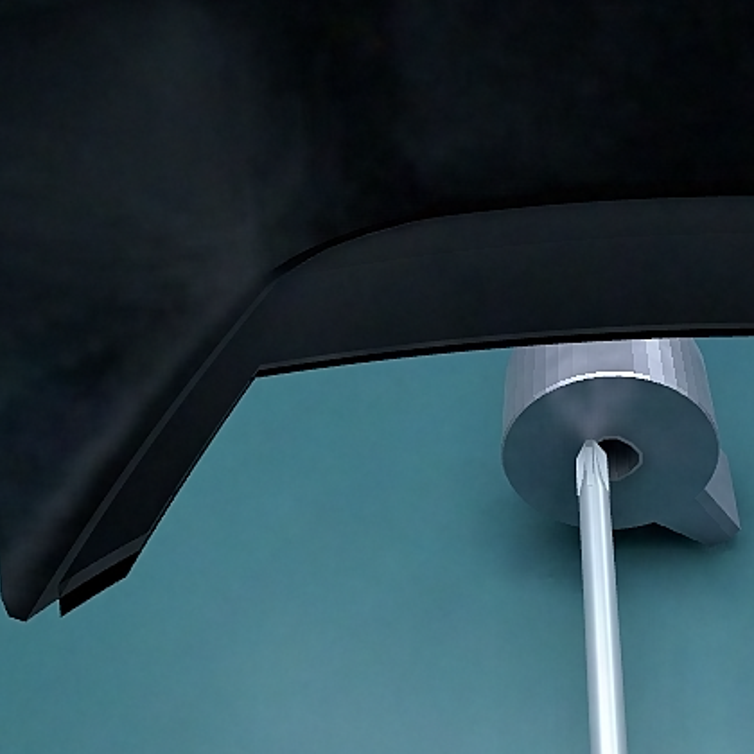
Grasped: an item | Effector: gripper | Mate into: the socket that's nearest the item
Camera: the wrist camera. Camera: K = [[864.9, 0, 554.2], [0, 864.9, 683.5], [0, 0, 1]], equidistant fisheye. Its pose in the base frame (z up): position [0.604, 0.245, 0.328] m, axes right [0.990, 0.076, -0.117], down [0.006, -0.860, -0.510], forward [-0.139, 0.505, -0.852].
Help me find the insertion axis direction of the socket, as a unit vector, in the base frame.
[-0.08, 1.00, 0.00]

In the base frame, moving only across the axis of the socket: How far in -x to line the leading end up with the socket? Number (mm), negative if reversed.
-3

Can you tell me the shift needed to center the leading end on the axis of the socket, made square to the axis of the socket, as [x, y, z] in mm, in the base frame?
[2.8, 0.2, -4.2]

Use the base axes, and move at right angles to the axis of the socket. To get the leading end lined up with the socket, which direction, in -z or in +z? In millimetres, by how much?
-z, 4 mm

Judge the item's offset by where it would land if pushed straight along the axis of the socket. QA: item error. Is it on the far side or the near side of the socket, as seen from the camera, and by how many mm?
Near side, 4 mm

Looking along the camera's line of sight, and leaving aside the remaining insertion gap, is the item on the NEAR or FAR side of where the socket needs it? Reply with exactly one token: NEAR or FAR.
NEAR

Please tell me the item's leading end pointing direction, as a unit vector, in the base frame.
[-0.09, 1.00, -0.01]

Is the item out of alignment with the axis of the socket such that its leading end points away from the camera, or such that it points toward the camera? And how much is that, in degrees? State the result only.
away, 1 degree

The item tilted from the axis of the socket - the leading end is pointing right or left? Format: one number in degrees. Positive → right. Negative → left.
-1

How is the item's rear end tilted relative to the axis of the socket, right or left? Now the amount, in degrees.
right, 1 degree

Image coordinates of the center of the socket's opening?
[611, 459]

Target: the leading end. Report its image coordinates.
[590, 442]

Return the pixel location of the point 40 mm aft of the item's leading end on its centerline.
[604, 671]

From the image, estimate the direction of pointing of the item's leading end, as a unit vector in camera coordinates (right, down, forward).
[-0.02, -0.85, 0.52]

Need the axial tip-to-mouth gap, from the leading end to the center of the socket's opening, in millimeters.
0 mm

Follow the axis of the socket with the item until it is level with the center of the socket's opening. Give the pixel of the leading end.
[590, 440]

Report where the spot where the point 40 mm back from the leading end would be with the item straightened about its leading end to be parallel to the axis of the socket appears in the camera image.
[599, 673]
